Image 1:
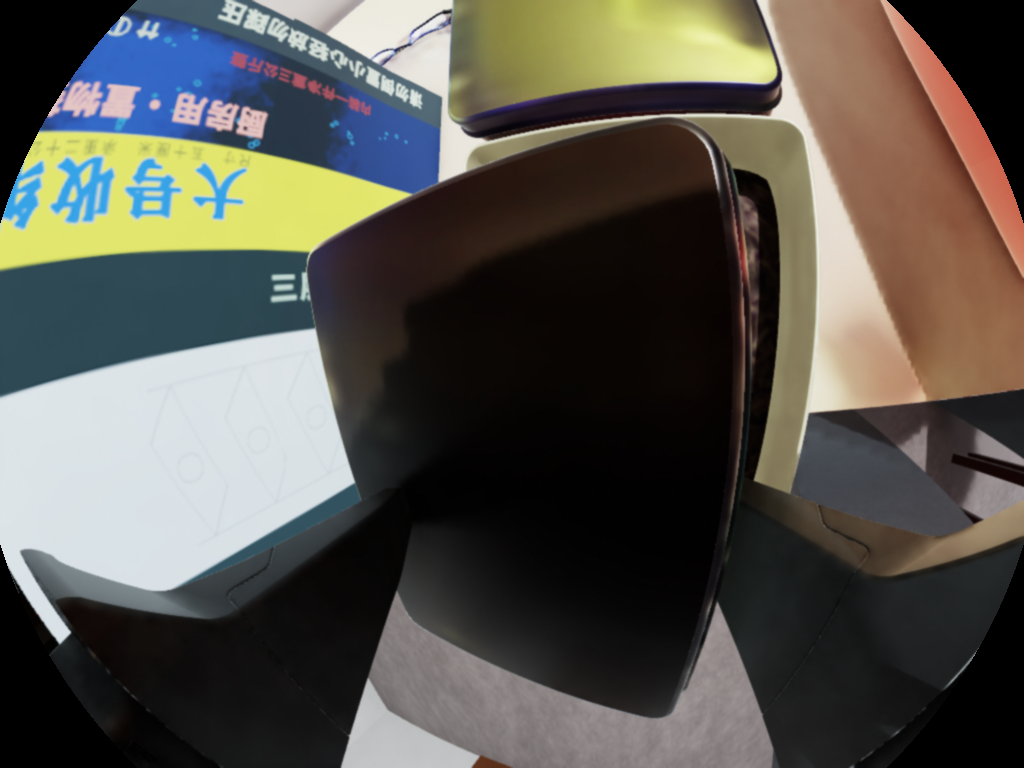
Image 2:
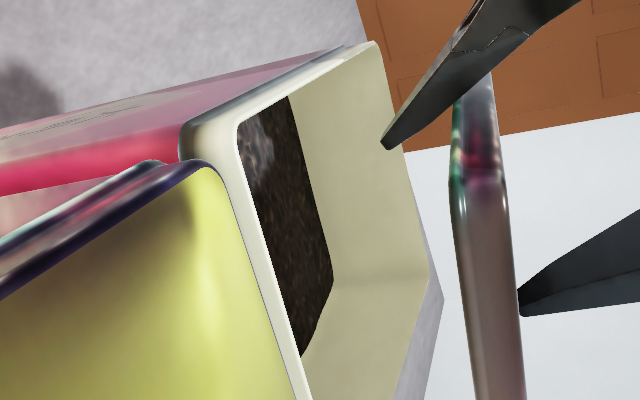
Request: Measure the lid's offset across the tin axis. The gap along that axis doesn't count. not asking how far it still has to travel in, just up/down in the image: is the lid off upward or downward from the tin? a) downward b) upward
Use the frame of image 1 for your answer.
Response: a
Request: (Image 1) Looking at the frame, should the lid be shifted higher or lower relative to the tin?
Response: Higher
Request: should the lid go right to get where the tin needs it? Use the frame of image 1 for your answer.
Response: yes
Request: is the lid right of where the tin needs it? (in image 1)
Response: no
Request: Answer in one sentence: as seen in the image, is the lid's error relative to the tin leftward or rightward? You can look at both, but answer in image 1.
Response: Its error is leftward.
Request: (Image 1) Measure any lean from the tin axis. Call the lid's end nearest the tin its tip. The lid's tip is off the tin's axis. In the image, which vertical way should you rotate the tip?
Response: Down
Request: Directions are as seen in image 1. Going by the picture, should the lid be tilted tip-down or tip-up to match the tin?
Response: tip-down
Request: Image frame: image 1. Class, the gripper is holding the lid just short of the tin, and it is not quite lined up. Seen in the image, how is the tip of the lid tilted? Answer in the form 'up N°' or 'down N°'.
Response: up 4.6°
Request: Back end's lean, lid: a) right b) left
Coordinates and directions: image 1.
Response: b
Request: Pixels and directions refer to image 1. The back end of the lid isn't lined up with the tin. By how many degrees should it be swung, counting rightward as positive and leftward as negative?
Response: +4.2°
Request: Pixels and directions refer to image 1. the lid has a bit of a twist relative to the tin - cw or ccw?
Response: ccw
